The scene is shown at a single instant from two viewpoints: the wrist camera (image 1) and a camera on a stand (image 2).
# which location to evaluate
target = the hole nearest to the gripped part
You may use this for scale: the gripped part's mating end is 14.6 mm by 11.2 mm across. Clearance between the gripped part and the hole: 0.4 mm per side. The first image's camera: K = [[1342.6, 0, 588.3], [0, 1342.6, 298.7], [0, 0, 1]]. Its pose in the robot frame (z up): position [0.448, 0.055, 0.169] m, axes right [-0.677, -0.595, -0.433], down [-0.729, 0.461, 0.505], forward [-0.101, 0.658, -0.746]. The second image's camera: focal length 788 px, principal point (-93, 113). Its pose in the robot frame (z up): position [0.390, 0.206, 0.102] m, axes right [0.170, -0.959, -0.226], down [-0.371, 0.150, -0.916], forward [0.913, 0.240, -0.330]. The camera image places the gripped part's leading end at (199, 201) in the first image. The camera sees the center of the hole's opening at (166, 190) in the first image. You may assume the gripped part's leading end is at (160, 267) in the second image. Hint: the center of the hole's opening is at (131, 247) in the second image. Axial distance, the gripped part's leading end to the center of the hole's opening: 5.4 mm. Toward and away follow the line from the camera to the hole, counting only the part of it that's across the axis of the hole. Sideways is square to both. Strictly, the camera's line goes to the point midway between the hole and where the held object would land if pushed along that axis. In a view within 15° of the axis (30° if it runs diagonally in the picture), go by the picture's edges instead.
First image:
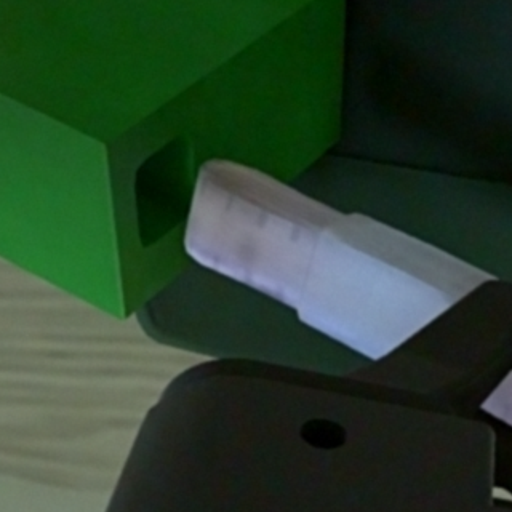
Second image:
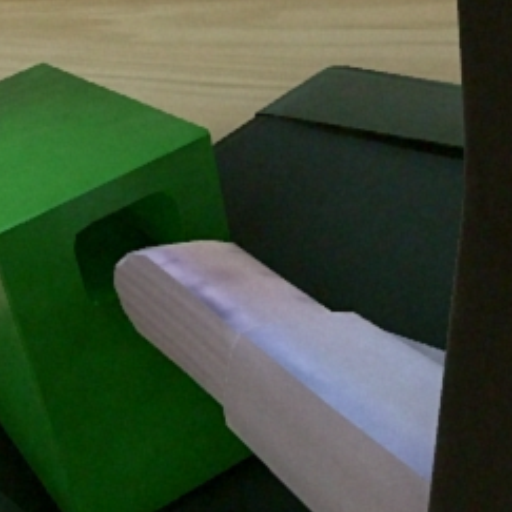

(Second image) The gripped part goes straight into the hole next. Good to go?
Not yet. Swing the gripped part's rear end 2 degrees toward the top of the picture, pivoting on its leading end. Roll it 19 degrees anticlockwise, as seen from its rear end. Shift the gripped part 0.6 mm nearer to the camera. Then push it straight in.
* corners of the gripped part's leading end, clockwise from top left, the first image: (192, 165), (224, 153), (206, 236), (175, 250)
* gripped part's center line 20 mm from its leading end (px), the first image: (322, 262)
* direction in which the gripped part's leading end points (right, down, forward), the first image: [-0.89, -0.42, 0.19]
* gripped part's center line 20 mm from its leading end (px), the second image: (280, 361)
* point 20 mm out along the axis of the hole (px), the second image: (242, 325)
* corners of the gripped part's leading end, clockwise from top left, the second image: (116, 246), (210, 233), (202, 286), (110, 301)
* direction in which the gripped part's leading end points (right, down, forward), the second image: [-0.30, -0.28, 0.91]
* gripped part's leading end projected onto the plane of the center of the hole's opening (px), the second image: (134, 249)
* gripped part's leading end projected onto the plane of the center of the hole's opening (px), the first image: (168, 186)

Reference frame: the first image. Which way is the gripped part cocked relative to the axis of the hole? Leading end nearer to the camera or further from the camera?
nearer

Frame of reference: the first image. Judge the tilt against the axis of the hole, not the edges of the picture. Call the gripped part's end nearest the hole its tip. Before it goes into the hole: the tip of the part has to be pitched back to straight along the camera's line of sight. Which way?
Away from the lens
